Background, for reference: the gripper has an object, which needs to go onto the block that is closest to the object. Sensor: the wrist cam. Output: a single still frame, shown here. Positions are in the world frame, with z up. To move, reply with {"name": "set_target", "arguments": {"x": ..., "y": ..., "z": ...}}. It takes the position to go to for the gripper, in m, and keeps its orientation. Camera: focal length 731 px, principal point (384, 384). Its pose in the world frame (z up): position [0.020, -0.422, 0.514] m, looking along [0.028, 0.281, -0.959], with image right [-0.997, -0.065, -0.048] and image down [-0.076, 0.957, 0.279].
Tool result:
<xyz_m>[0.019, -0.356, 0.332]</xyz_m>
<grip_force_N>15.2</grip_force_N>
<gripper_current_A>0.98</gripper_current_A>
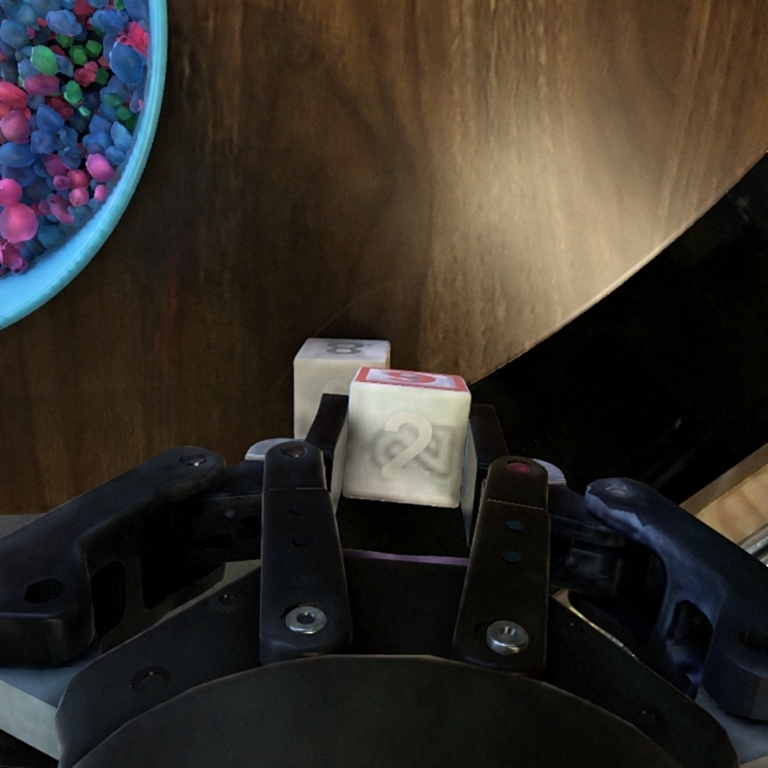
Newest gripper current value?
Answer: 0.98 A

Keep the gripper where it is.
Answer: {"name": "set_target", "arguments": {"x": 0.019, "y": -0.356, "z": 0.332}}

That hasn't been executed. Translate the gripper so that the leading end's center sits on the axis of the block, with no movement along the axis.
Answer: {"name": "set_target", "arguments": {"x": 0.041, "y": -0.352, "z": 0.332}}
